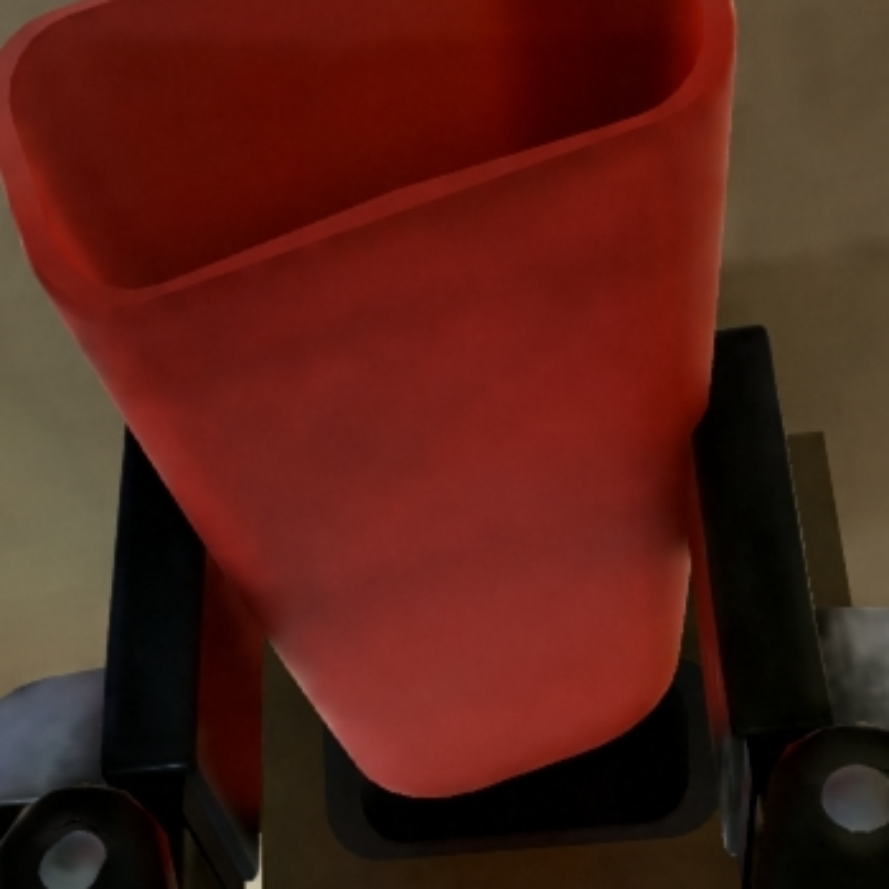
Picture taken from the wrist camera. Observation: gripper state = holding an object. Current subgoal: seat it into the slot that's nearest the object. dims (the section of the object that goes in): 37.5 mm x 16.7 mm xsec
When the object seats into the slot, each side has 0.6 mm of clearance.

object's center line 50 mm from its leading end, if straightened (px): (495, 547)

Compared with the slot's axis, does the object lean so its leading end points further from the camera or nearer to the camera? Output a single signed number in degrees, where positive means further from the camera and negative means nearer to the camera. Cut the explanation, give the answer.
-3.1

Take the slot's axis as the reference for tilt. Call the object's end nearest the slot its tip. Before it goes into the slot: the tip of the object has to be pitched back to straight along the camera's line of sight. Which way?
Away from the lens

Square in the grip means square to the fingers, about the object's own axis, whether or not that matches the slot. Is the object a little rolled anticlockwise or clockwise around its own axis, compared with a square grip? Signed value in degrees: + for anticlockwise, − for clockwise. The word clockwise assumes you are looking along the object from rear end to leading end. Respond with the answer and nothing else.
15.7
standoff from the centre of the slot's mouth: 4.5 mm

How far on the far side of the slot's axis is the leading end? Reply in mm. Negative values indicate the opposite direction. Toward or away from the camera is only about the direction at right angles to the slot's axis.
3.6

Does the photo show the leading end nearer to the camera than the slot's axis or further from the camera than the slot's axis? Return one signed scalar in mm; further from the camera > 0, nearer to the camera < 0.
3.6
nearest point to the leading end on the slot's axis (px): (523, 746)

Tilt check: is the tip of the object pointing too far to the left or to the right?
right

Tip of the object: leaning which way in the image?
Right
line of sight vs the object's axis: 20.5 deg
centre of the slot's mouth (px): (524, 757)
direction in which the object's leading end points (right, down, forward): [0.14, 0.40, 0.91]
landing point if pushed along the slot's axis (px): (517, 728)

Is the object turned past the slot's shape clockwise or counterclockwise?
counterclockwise

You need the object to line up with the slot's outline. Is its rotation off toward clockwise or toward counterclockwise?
It's off toward counterclockwise.
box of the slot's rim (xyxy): [358, 675, 689, 841]
